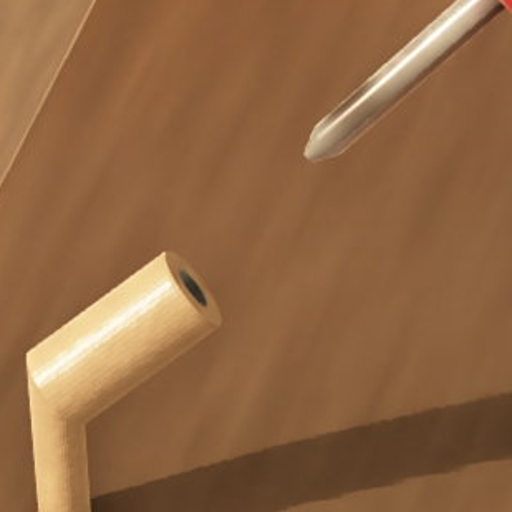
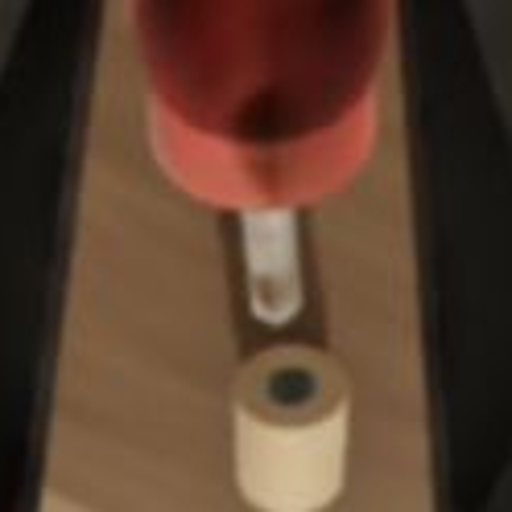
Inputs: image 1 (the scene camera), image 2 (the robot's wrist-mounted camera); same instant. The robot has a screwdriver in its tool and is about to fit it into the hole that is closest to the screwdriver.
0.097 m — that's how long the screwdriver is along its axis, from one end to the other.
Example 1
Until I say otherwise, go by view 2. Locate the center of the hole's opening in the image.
x=291, y=386
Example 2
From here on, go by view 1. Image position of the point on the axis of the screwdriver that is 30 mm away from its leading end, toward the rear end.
x=479, y=14
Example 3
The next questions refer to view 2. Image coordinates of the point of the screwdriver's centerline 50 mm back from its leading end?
x=270, y=22
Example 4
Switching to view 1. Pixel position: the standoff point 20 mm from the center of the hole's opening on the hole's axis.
x=310, y=202
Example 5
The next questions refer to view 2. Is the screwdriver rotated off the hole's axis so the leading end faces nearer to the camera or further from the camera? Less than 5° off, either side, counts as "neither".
neither
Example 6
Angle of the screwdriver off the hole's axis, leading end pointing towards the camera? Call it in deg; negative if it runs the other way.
-4
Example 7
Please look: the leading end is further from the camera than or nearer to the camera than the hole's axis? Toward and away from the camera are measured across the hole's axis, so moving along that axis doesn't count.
nearer
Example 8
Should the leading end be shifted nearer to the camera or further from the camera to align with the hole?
further
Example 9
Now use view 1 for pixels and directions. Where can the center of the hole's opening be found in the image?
x=193, y=288
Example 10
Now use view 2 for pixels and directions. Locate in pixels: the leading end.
x=277, y=318
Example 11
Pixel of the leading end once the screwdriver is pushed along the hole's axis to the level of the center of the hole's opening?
x=277, y=424
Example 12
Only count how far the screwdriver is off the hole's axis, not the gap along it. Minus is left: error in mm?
-1 mm
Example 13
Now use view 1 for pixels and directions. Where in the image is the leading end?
x=307, y=157
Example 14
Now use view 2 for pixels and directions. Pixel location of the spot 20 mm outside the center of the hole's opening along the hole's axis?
x=292, y=296
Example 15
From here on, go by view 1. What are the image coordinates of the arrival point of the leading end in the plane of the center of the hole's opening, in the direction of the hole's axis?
x=167, y=260
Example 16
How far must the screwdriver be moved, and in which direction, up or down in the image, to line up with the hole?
5 mm down
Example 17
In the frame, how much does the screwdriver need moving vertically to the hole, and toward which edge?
5 mm, toward the bottom edge
